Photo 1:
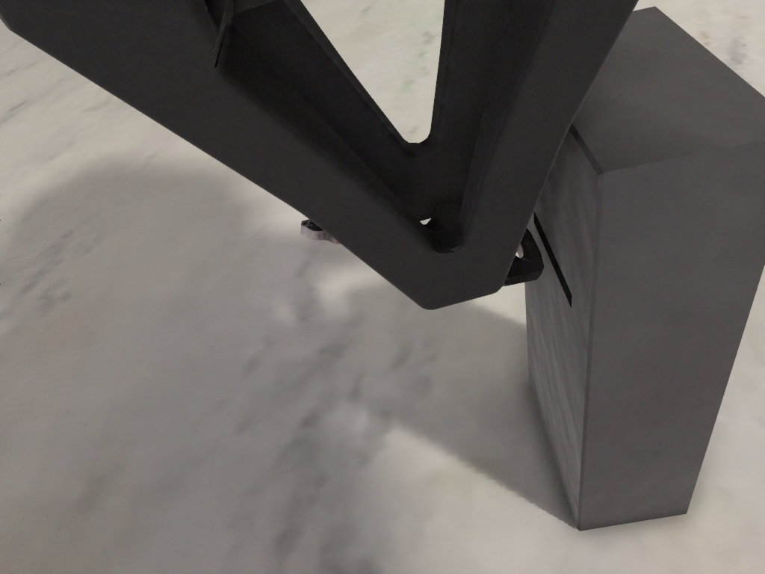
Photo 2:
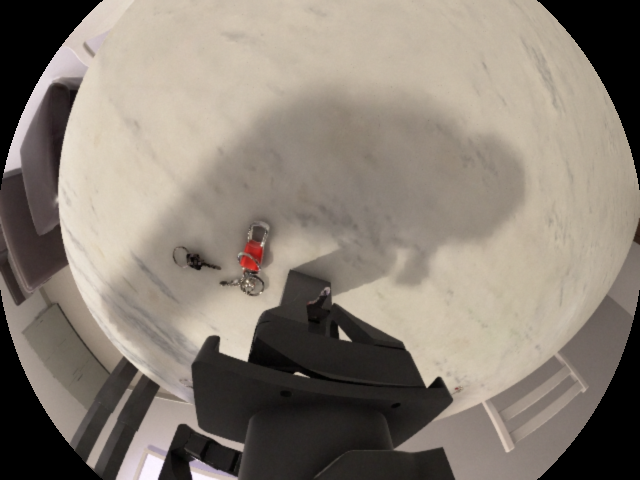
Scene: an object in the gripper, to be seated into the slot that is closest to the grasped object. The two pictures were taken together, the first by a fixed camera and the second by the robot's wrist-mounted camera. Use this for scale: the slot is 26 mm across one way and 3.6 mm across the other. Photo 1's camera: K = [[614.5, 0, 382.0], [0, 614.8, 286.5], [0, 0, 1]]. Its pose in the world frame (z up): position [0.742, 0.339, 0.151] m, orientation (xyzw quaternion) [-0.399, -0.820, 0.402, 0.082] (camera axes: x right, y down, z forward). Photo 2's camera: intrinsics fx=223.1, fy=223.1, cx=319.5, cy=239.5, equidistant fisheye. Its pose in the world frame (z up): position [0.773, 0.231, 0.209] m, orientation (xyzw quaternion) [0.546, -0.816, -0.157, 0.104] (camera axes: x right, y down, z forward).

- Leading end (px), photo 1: [535, 247]
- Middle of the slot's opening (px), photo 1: [551, 255]
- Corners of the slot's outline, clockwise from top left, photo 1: [533, 209], [571, 294], [571, 309], [533, 222]
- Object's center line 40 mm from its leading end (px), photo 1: [332, 229]
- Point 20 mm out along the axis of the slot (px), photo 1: [449, 275]
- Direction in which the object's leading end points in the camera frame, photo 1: [0.98, 0.07, 0.18]
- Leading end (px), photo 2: [309, 317]
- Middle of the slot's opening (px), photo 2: [305, 318]
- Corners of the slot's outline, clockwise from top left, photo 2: [290, 312], [320, 321], [320, 324], [289, 315]
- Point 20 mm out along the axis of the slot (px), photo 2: [313, 300]
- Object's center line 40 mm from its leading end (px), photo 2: [325, 293]
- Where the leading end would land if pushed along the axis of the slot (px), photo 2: [308, 319]
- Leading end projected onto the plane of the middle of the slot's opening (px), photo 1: [547, 245]
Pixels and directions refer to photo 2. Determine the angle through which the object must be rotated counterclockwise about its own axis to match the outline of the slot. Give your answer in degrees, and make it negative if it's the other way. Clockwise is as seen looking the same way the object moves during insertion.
-0.1
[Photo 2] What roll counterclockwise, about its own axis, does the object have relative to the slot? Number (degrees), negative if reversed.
0.1
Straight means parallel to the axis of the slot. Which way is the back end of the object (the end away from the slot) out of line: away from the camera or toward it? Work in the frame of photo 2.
Toward it
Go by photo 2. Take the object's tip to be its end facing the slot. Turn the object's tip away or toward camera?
toward
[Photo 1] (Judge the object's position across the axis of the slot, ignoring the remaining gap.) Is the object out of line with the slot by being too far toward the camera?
No
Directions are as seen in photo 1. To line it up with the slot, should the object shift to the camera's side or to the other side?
the camera's side
